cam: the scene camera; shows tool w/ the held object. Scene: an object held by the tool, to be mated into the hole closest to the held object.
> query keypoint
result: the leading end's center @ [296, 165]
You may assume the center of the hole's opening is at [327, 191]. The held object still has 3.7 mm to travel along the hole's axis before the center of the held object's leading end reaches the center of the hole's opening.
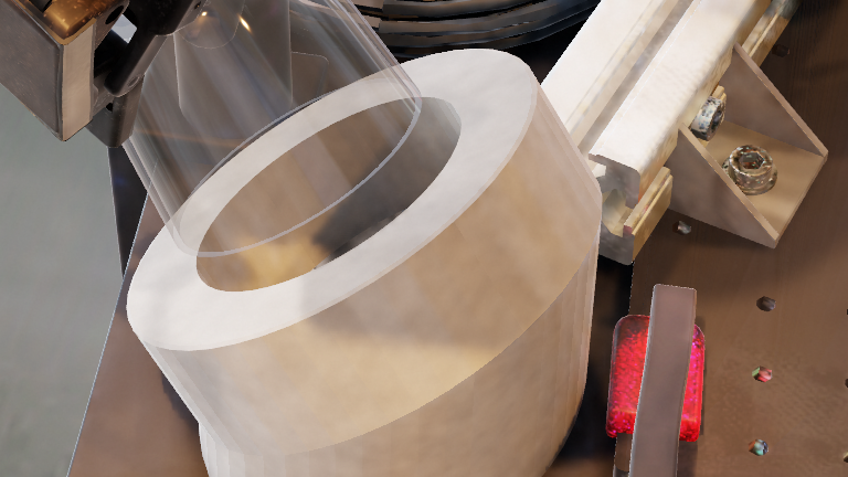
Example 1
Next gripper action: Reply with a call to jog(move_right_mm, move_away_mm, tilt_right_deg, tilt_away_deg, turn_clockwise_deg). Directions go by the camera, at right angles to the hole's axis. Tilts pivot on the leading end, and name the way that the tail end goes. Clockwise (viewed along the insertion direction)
jog(3.0, -18.2, 0, -1, 0)
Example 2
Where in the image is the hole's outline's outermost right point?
[455, 107]
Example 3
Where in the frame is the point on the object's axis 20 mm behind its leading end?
[258, 106]
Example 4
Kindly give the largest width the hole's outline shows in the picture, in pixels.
306
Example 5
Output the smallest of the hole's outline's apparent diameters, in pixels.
118
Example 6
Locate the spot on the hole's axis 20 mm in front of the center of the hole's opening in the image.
[288, 131]
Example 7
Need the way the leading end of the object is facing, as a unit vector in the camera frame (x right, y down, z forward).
[0.49, 0.77, 0.40]
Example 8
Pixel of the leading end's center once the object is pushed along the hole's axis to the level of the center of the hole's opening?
[303, 176]
